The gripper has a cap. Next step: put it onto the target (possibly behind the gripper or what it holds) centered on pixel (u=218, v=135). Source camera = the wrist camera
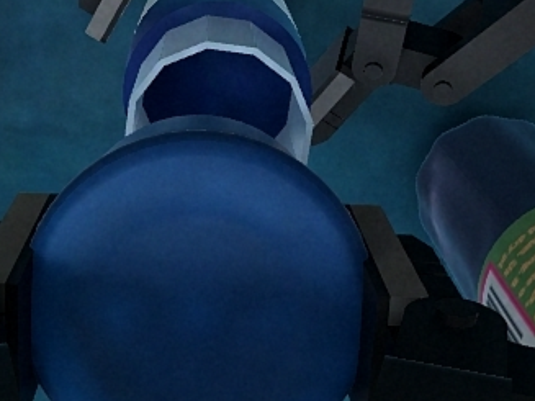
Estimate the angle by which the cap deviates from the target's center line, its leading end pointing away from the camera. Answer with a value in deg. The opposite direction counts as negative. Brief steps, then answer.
If it were straight, the cap would be seen about 22° from end-on
It's seen about 15° from end-on
Its rear end leans 22 - 15 = 7° toward the camera, so its leading end points away from the camera
Final answer: 7

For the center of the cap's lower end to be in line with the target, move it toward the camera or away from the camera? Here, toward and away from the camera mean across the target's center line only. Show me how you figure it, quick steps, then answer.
Leading end at [198, 242], target at [218, 135]
Gap along the axis ≈ 33.9 mm
Pushed straight on, it lands at [200, 180]
Its miss has a component of 44.8 px away from the camera
Scale that way ≈ 4.57 px/mm
Offset = 44.8 / 4.57 = 9.8 mm
Final answer: toward

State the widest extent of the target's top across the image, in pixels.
191

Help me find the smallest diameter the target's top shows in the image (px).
180

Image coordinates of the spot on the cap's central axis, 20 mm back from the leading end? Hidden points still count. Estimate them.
[198, 275]

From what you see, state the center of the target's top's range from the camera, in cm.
19.7 cm

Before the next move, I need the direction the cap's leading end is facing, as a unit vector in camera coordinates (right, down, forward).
[-0.02, -0.13, 0.99]

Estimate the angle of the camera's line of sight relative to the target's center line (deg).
16

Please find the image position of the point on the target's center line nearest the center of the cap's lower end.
[220, 189]

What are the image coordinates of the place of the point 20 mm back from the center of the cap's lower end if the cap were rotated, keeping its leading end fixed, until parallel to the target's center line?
[197, 291]
